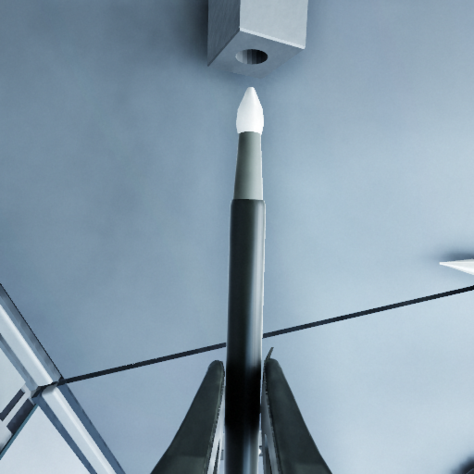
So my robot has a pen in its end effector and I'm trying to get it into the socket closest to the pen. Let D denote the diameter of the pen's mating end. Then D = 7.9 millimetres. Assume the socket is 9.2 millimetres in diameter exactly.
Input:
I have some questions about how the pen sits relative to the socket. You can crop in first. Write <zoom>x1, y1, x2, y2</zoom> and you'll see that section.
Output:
<zoom>140, 0, 330, 190</zoom>
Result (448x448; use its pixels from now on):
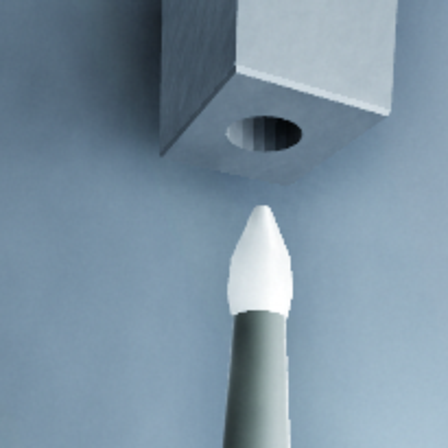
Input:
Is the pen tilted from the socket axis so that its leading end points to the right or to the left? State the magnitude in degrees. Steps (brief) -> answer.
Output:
Leading end at [262, 209]
20 mm back along its center line: [257, 375]
If it were straight, that would be at [256, 376]
The difference has a component of 1.6 px to the right
At about 8.04 px/mm, that's 1.6 / 8.04 = 0.2 mm
Its back end leans asin(0.2 / 20) = 1° that way, so its leading end points to the left
Final answer: Left, 1 degree
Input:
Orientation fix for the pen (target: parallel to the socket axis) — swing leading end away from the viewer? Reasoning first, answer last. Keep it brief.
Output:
Leading end at [262, 209]
20 mm back along its center line: [257, 375]
If it were straight, that would be at [256, 376]
The difference has a component of 1.4 px toward the viewer
At about 1.09 px/mm, that's 1.4 / 1.09 = 1.3 mm
Its back end leans asin(1.3 / 20) = 4° that way, so its leading end points away from the viewer
Final answer: No
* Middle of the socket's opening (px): [264, 134]
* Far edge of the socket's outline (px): [263, 151]
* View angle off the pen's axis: 67 degrees
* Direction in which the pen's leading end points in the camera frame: [0.02, -1.00, -0.06]
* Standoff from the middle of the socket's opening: 8.6 mm
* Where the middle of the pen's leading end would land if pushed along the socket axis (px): [264, 134]
